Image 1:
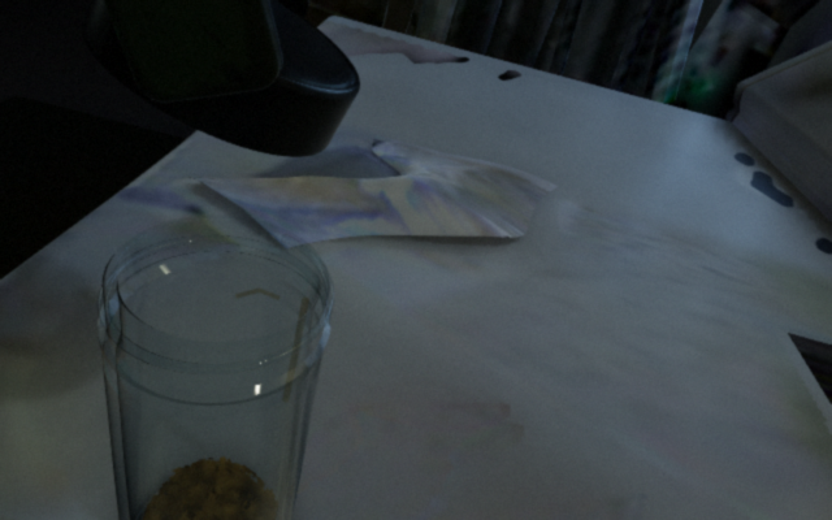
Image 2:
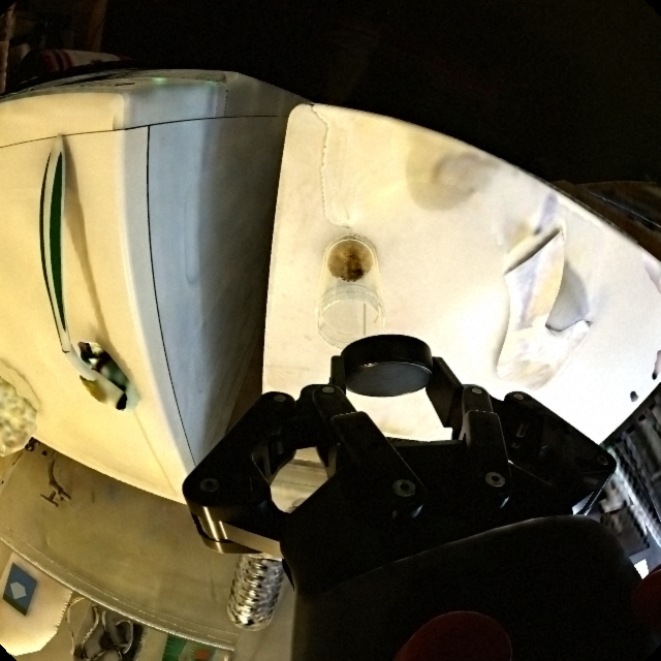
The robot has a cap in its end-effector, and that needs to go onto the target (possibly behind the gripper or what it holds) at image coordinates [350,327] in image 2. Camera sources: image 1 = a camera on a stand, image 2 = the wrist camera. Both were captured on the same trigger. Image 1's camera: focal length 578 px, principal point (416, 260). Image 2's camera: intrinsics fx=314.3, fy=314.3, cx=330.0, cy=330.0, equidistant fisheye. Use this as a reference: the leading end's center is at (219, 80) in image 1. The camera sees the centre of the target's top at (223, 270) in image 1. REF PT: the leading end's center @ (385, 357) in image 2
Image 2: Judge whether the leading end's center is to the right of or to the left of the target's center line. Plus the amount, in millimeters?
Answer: right, 20.6 mm
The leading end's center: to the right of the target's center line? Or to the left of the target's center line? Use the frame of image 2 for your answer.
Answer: right
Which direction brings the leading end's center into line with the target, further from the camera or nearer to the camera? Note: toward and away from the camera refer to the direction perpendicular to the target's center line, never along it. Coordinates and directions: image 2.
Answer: further
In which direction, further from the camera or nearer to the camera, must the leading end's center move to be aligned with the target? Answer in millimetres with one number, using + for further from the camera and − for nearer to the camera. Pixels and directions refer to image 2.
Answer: 3.2
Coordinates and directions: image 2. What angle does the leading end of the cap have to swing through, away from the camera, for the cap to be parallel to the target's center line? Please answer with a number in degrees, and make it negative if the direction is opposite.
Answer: 20
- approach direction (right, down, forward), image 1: [-0.21, 0.79, 0.57]
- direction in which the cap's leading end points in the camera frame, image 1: [-0.53, 0.72, 0.44]
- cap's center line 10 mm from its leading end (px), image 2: (386, 374)
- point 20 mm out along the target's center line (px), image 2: (349, 348)
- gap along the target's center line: 32.4 mm
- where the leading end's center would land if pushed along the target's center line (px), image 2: (382, 322)
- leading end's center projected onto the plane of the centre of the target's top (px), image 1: (217, 215)
